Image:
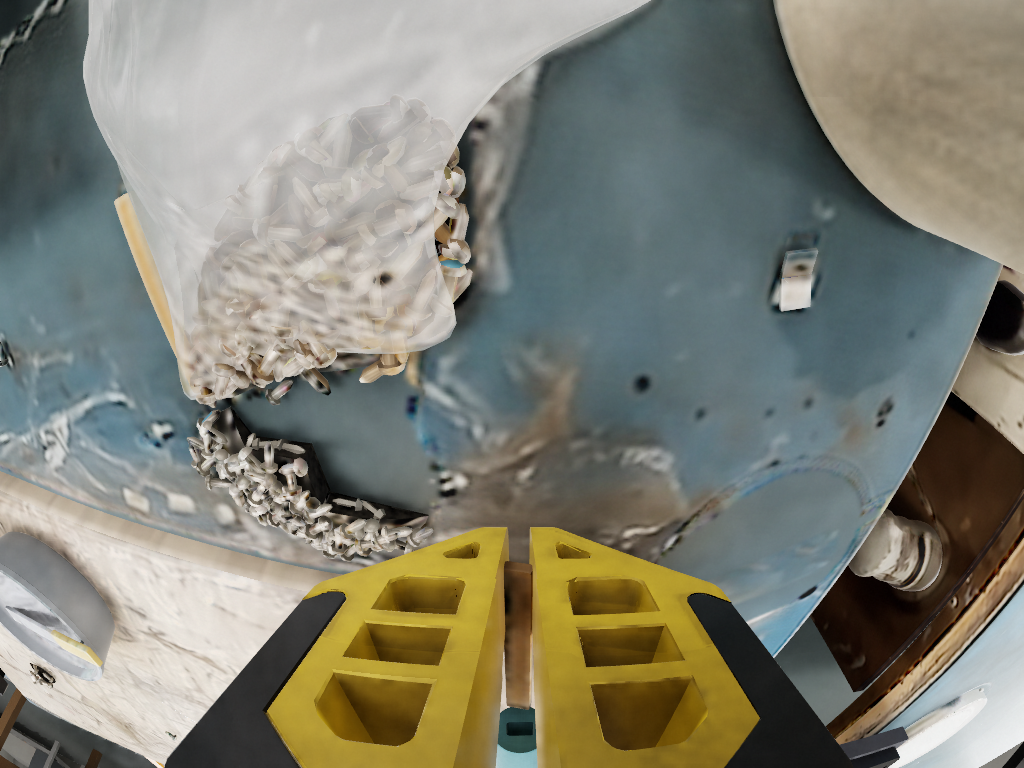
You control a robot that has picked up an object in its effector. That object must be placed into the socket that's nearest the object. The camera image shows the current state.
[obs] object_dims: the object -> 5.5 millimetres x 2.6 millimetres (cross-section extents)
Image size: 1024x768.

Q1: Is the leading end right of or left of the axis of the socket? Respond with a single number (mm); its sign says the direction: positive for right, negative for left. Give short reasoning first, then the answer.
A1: Leading end at [518, 704], socket at [520, 728]
Gap along the axis ≈ 9.6 mm
Pushed straight in, it lands at [519, 721]
Its miss has a component of 1.1 px left
Scale that way ≈ 4.18 px/mm
Offset = 1.1 / 4.18 = 0.3 mm
So: -0.3
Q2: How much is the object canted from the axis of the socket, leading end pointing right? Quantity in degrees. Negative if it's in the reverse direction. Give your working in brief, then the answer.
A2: Leading end at [518, 704]
30 mm back along its center line: [518, 623]
If it were straight, that would be at [518, 633]
The difference has a component of 0.2 px left
At about 5.37 px/mm, that's 0.2 / 5.37 = 0.0 mm
Its rear end leans asin(0.0 / 30) = 0° that way
So: 0
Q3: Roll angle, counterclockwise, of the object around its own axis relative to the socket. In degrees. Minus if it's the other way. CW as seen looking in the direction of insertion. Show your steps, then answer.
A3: Across its leading end, its midline runs from [507, 702] to [530, 706]
Matched to the socket, that would run from [506, 704] to [531, 704]
So it's rolled about 13° clockwise
So: -13
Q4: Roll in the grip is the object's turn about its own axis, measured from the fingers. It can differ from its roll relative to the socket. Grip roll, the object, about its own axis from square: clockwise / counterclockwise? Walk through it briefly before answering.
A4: Across its leading end, its midline runs from [507, 702] to [530, 706]
Square in the fingers, that would run from [506, 704] to [531, 704]
So it's rolled about 12° clockwise
So: clockwise
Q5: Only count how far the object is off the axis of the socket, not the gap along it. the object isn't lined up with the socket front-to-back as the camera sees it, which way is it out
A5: back, away from the camera
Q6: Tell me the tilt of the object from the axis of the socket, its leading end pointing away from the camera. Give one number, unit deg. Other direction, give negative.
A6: -5
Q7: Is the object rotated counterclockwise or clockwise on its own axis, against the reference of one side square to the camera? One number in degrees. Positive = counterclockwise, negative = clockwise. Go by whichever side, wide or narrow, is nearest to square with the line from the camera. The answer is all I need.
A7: -13
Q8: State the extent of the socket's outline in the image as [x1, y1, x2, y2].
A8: [506, 721, 534, 735]
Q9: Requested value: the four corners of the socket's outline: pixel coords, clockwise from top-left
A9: [506, 722], [534, 721], [534, 735], [506, 735]
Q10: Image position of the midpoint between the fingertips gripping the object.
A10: [519, 548]
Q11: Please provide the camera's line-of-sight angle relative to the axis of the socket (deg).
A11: 24°
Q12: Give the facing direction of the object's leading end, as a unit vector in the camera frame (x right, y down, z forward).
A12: [0.01, 0.92, 0.39]
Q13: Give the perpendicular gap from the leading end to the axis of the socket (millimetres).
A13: 2.1 mm
